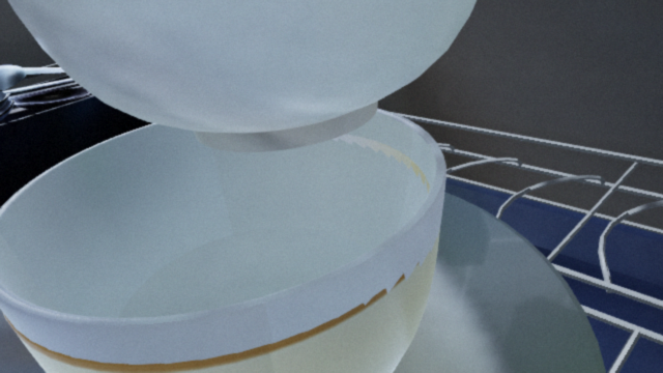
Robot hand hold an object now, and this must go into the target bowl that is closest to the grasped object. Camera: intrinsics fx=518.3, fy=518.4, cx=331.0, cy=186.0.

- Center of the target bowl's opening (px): (223, 175)

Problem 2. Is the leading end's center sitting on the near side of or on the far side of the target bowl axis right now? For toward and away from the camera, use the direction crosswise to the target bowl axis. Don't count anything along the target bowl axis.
Far side

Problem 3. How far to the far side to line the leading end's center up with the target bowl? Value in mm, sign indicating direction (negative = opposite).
-7.1

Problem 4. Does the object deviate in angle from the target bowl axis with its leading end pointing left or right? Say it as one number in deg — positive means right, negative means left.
0

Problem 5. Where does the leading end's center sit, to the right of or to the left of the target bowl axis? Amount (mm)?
19.4 mm right

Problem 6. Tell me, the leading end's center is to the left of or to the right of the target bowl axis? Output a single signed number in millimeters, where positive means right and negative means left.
+19.4
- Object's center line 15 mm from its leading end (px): (277, 60)

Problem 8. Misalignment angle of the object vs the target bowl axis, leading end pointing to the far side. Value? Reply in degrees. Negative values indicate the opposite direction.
0
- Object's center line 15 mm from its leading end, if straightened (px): (276, 60)
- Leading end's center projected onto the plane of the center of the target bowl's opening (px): (292, 150)
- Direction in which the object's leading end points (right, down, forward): [0.12, 0.89, 0.45]
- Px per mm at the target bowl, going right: 3.9
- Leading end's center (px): (286, 115)
